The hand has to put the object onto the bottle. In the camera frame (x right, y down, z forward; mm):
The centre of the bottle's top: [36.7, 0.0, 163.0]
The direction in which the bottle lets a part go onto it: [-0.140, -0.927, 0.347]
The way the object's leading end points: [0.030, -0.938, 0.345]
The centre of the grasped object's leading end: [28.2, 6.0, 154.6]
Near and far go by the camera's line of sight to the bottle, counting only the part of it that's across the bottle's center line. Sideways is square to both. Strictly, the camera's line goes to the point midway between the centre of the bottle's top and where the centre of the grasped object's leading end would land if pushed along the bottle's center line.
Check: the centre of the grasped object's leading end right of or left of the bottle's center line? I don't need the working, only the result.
left

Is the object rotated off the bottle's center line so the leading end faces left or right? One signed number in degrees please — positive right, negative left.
10

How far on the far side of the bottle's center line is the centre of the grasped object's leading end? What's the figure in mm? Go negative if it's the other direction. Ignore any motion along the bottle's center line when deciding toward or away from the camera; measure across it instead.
-8.0
